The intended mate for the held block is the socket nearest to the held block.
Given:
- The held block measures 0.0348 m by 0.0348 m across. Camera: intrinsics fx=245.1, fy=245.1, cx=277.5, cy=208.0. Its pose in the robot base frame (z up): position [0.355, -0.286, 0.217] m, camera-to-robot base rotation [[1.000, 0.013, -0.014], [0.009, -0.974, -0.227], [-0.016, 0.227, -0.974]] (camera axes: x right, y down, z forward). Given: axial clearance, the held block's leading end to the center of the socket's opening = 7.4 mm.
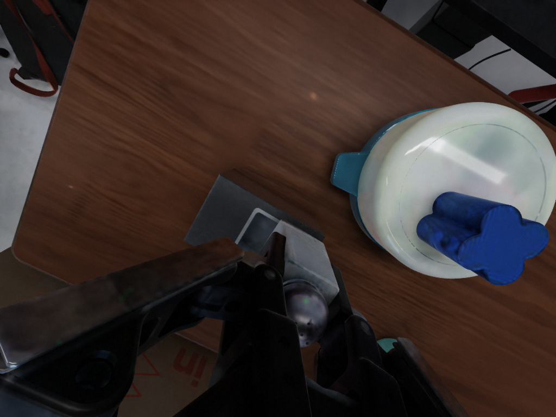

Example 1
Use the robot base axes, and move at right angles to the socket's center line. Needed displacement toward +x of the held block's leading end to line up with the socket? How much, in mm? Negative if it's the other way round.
-16
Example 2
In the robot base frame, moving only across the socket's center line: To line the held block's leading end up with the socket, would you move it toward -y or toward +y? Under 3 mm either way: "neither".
neither
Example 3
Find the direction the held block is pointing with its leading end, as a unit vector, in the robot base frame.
[-0.03, -0.01, -1.00]
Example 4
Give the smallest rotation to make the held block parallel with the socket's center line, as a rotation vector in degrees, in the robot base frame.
[1, -1, 0]
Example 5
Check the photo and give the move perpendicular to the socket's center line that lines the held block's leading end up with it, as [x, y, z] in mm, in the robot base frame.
[-15.7, -0.2, 0.0]
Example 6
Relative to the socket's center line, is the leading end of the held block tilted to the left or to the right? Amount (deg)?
Left, 1°
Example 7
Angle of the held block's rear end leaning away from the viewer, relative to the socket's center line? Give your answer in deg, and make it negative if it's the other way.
-1
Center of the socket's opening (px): [267, 246]
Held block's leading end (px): [289, 251]
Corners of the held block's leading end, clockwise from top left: [281, 217], [324, 243], [296, 283], [254, 258]
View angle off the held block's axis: 23°
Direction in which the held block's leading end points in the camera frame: [-0.01, -0.22, 0.98]
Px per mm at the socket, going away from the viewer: 1.3
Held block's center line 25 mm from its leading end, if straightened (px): [290, 268]
